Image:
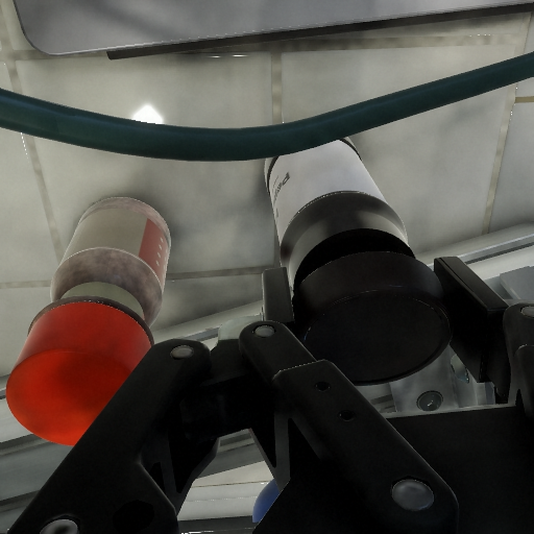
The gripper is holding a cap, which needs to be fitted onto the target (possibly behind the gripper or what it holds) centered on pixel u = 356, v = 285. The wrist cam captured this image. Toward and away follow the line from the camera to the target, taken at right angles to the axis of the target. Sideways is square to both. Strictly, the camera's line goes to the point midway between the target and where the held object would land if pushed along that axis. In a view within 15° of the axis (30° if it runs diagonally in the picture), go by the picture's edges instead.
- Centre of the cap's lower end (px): (365, 305)
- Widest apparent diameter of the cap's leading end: 153 px
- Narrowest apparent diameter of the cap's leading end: 98 px
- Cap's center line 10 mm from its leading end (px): (370, 332)
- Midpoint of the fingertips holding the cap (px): (357, 287)
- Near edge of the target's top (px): (335, 233)
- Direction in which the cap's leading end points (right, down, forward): [-0.04, -0.70, 0.71]
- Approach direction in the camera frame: [-0.08, -0.52, 0.85]
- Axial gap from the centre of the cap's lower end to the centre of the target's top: 11.2 mm
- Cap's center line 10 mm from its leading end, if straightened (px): (373, 326)
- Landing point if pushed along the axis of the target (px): (356, 285)
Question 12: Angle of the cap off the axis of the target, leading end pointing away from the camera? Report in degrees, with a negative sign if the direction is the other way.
-12
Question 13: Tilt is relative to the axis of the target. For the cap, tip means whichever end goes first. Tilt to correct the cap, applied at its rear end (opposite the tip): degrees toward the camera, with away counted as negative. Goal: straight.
12°
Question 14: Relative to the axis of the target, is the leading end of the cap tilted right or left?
Right
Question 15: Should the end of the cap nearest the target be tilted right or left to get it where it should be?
left
